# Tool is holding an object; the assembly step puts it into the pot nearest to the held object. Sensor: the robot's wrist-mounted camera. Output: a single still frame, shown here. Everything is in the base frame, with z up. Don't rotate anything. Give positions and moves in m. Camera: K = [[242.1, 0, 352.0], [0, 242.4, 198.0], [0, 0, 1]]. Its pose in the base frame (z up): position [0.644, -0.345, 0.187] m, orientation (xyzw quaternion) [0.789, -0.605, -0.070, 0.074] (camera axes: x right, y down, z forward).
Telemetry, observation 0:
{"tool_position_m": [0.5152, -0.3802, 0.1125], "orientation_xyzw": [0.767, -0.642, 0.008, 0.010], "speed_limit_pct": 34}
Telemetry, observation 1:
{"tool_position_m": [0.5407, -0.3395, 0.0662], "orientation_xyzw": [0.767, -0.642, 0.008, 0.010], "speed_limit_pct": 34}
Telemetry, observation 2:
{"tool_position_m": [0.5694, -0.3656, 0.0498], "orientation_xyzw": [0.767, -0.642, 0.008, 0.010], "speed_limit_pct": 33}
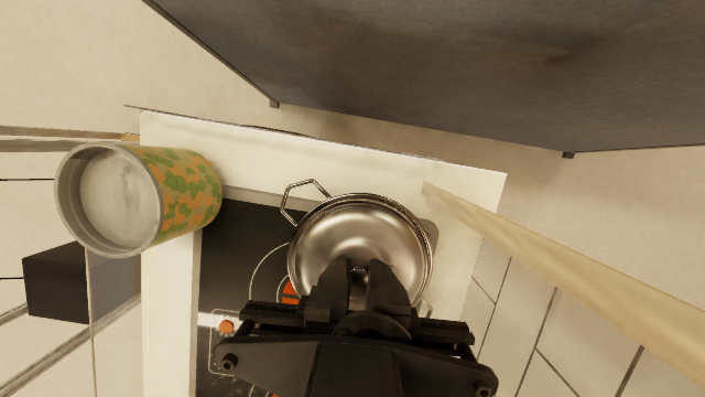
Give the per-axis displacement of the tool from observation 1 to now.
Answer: [0.0287, -0.0261, -0.0164]

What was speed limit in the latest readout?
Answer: 33%

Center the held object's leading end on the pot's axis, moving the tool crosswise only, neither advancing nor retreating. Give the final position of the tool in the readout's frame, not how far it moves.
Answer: [0.5681, -0.3667, 0.0498]
